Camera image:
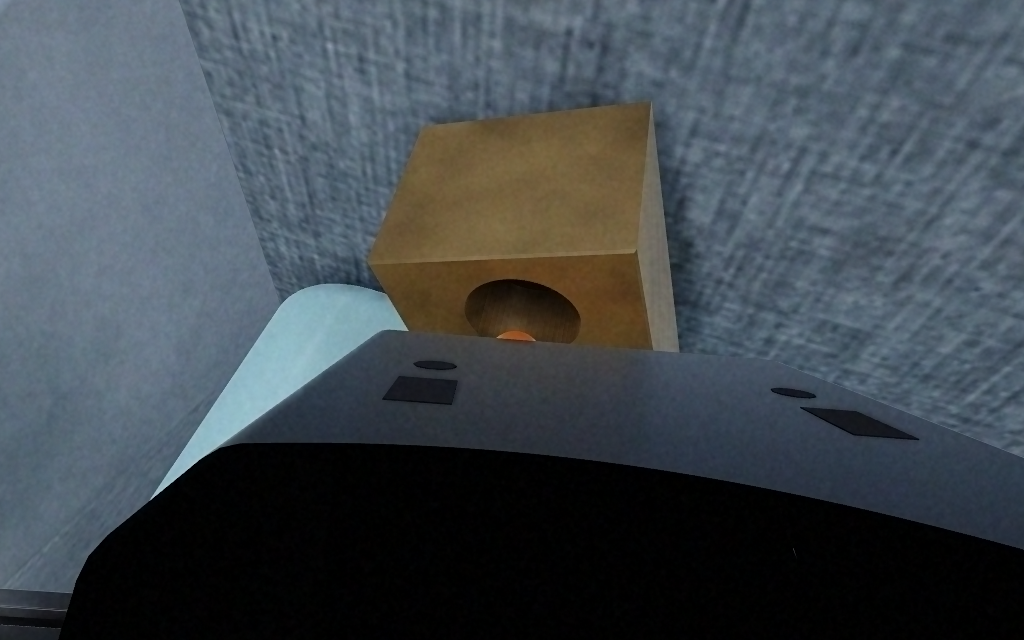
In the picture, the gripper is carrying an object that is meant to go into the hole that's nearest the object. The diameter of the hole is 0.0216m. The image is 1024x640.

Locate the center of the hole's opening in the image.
(522, 318)
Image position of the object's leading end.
(517, 335)
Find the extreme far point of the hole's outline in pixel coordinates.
(515, 350)
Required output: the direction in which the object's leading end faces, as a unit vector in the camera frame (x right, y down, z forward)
[0.09, -0.79, 0.61]
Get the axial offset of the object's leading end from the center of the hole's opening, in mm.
1.1
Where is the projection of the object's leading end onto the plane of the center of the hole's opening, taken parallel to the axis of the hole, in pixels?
(518, 330)
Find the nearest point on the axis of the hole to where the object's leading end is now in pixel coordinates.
(521, 323)
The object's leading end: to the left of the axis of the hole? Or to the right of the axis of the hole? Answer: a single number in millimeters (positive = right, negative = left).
-0.2
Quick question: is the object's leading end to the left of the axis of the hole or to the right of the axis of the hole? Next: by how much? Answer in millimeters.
0.2 mm left
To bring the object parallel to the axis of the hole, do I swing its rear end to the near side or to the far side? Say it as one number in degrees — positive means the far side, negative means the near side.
1
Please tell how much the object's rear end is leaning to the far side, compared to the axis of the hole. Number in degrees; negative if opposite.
-1
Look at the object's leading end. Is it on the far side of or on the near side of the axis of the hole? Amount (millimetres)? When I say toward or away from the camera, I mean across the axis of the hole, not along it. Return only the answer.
4.1 mm to the far side
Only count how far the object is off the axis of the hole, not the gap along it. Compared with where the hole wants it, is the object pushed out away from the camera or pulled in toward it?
Pushed out
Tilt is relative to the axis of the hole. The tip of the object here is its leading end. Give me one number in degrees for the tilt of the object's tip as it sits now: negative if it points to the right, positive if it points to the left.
+5°
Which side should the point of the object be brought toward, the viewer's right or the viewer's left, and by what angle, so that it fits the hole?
The viewer's right, 5°
